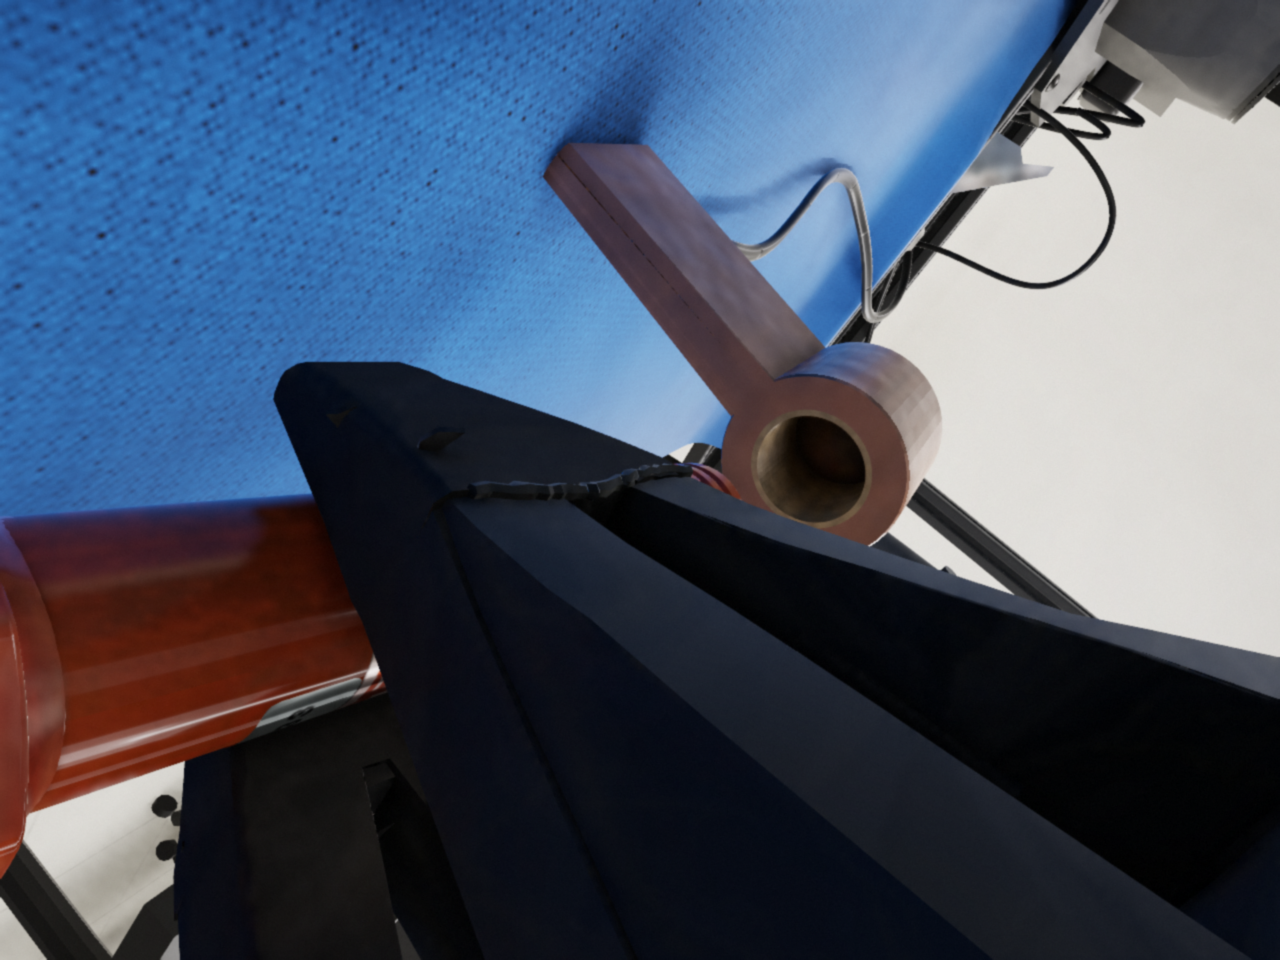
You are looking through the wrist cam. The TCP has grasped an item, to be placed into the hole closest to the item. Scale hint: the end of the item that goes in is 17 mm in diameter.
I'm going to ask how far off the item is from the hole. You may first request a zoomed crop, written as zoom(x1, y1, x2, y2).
zoom(600, 340, 940, 680)
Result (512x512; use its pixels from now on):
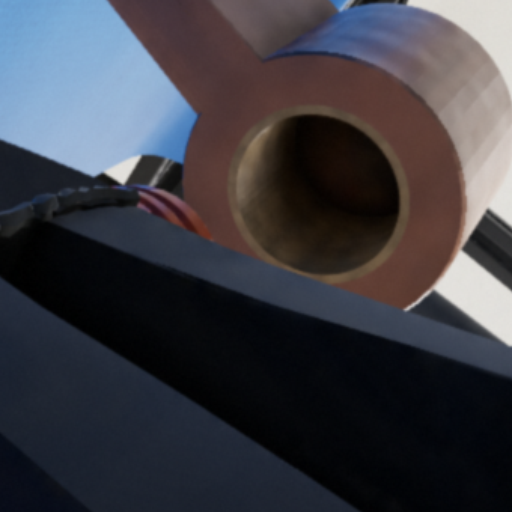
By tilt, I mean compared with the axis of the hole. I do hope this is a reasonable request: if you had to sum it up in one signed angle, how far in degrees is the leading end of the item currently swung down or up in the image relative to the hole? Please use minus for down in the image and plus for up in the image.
-14°
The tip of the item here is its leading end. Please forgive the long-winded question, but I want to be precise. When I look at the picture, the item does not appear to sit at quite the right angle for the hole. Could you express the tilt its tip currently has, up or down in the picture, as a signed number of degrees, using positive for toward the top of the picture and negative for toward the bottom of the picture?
-14°
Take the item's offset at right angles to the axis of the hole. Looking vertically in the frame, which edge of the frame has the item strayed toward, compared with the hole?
The top edge
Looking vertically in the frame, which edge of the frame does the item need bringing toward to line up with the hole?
The bottom edge
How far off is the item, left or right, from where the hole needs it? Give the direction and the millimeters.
6 mm left
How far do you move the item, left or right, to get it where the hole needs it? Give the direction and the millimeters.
6 mm right
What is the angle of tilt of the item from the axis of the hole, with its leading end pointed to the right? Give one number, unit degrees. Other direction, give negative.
5
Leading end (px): (141, 276)
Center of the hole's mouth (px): (315, 195)
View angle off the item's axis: 29°
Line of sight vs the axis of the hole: 24°
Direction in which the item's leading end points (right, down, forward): [0.52, -0.05, 0.85]
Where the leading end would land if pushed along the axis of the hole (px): (261, 176)
